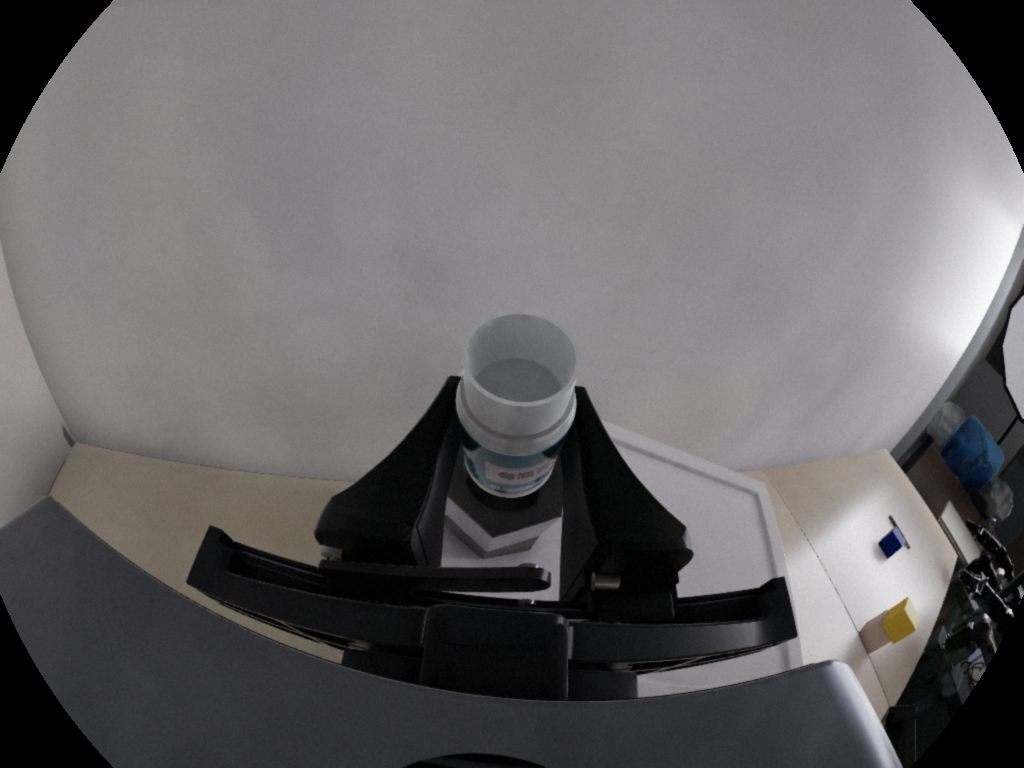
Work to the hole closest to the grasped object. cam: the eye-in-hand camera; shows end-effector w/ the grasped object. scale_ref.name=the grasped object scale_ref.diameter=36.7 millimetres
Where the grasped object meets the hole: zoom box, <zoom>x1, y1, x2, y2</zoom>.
<zoom>400, 290, 650, 540</zoom>
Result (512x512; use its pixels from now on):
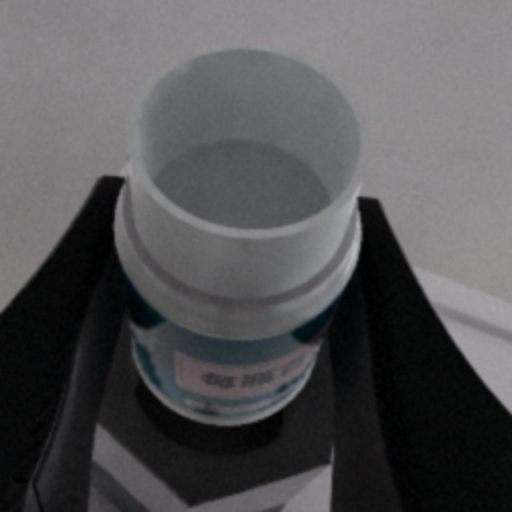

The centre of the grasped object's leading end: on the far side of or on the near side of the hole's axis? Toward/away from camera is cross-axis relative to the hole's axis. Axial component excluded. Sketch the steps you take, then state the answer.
Leading end at (224, 340), hole at (221, 366)
Gap along the axis ≈ 22.9 mm
Pushed straight in, it lands at (214, 375)
Its miss has a component of 10.6 px to the near side
Scale that way ≈ 4.12 px/mm
Offset = 10.6 / 4.12 = 2.6 mm
=> Near side

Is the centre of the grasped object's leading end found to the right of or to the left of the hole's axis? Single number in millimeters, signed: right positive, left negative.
-1.0

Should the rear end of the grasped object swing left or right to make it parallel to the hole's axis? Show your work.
Leading end at (224, 340)
50 mm back along its center line: (240, 209)
If it were straight, that would be at (259, 217)
The difference has a component of 20.8 px left
At about 6.96 px/mm, that's 20.8 / 6.96 = 3.0 mm
Its rear end leans asin(3.0 / 50) = 3° that way, so its leading end points right
=> Right
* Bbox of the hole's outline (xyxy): [130, 284, 310, 455]
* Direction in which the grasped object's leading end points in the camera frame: [-0.05, 0.54, 0.84]
